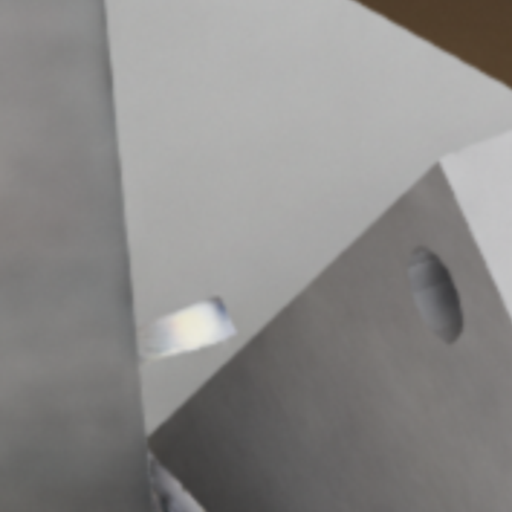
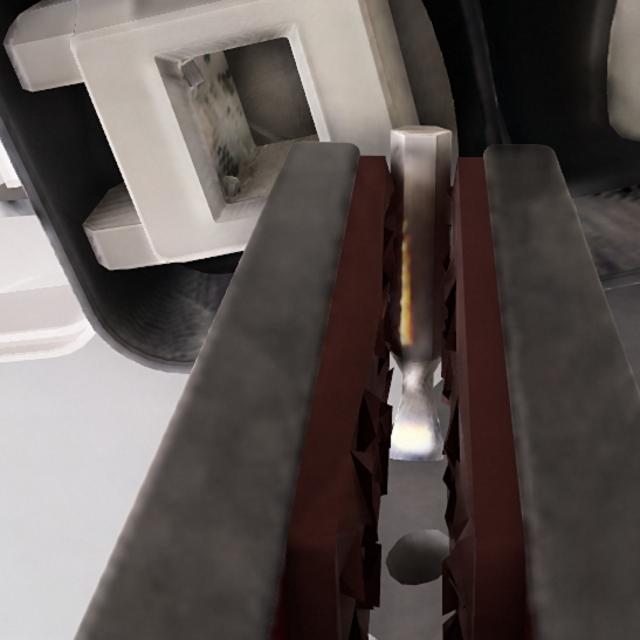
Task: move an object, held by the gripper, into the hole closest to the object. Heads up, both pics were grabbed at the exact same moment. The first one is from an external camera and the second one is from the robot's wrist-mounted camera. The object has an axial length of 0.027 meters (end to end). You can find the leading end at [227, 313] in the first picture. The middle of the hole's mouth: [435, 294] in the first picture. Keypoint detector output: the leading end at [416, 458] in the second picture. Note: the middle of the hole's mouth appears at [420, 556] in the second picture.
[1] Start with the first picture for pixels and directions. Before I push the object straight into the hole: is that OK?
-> No. Tilt the object's tail end 19° to the near side, pivoting on its leading end. Shift the object 3.5 mm toward the bottom of the picture and 0.8 mm to the near side. Then slide it straight in.
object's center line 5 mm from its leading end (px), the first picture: [148, 343]
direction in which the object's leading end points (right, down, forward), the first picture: [0.93, -0.36, 0.11]
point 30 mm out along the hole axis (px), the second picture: [327, 276]
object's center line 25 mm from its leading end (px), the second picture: [421, 159]
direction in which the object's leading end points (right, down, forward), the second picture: [-0.02, 0.97, 0.24]
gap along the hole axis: 12.9 mm
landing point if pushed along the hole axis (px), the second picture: [451, 569]
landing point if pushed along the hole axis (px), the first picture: [409, 244]
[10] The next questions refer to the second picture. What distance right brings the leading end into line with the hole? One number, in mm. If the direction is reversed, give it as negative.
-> -2.3
